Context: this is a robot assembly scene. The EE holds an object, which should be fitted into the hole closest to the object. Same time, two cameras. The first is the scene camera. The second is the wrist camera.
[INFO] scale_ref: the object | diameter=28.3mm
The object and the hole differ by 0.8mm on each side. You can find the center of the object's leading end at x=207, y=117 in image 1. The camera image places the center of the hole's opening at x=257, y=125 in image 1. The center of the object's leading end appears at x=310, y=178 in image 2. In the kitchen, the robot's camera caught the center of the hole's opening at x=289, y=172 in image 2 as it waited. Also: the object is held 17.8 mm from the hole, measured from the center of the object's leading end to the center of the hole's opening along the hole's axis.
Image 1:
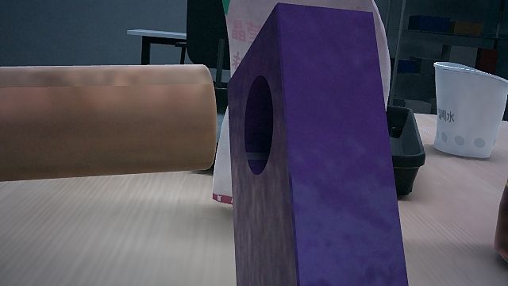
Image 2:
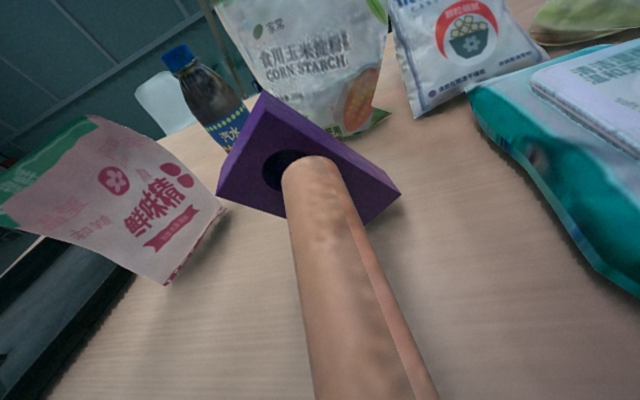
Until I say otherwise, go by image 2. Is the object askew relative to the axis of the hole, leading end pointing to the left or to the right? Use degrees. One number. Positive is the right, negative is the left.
0
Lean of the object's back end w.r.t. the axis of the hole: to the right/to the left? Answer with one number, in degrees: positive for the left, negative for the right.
0
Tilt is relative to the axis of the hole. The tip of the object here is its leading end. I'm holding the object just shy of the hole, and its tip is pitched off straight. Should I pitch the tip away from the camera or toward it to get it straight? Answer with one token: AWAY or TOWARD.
AWAY
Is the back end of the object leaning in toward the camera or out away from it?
away
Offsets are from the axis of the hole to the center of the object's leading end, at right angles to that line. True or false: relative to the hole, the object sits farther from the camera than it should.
False
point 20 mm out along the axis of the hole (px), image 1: x=191, y=122
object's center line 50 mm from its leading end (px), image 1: x=9, y=124
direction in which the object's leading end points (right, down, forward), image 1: [0.97, -0.05, 0.25]
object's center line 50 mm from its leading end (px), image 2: x=339, y=278
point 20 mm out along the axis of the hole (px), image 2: x=293, y=196
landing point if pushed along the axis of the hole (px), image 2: x=304, y=158
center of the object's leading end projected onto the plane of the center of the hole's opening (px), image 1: x=270, y=119
